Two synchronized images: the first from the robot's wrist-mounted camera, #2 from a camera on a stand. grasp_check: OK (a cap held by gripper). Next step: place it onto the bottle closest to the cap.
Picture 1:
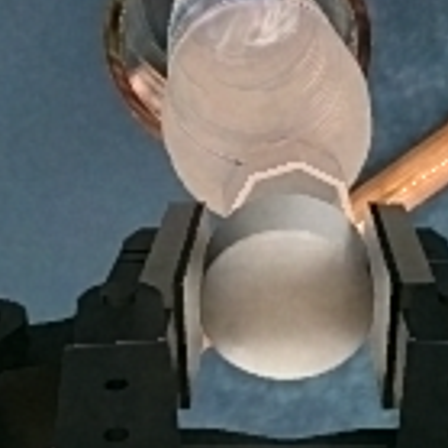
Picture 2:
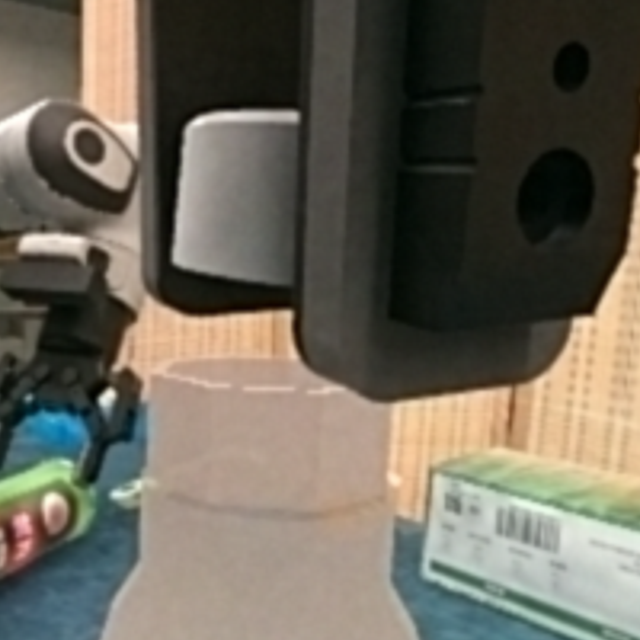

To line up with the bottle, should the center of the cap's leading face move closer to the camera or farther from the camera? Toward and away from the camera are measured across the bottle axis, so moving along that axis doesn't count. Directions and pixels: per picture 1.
closer
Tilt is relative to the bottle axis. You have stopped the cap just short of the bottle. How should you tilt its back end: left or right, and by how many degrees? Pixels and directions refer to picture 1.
Right, 6°
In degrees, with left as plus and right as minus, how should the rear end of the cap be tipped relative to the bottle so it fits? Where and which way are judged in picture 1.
-6°
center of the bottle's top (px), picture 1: [291, 221]
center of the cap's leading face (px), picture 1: [286, 268]
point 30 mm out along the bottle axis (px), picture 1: [310, 304]
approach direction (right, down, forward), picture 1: [-0.08, -0.50, 0.86]
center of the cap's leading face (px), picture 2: [323, 275]
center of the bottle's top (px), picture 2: [268, 371]
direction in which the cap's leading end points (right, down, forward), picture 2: [-0.09, 0.98, 0.20]
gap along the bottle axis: 10 mm
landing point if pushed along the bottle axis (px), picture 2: [318, 372]
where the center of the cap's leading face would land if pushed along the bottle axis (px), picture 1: [281, 243]
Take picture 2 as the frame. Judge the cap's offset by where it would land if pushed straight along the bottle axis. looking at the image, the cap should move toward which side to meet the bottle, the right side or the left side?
the left side
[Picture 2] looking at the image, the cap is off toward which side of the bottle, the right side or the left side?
the right side
